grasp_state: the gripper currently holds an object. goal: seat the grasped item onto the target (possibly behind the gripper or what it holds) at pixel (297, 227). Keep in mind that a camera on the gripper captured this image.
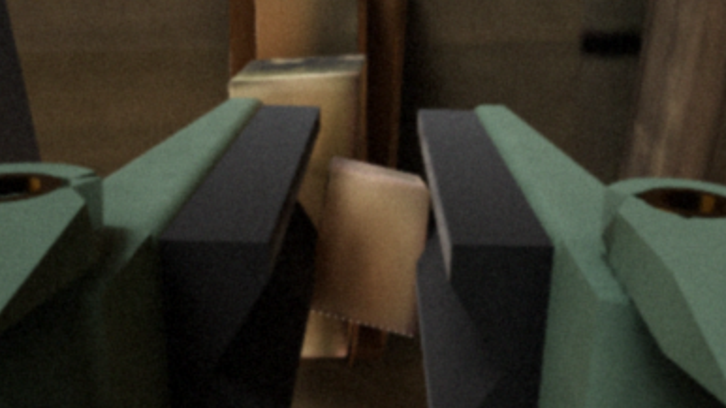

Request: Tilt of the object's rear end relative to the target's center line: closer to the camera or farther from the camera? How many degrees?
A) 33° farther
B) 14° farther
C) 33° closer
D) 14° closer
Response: D
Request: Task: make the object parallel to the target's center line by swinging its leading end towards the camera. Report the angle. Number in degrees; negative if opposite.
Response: 14
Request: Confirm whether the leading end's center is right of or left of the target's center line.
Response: Right
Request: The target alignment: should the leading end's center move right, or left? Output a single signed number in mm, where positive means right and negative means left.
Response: -10.5
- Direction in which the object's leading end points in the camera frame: [-0.07, -0.15, 0.99]
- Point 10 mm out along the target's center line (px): (285, 256)
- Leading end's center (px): (371, 234)
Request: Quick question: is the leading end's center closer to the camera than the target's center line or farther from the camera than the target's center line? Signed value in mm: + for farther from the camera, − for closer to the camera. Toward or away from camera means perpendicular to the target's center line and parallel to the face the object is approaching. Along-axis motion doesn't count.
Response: -4.5
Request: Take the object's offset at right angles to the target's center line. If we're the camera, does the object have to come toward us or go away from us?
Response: away from us
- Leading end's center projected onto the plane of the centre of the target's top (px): (373, 222)
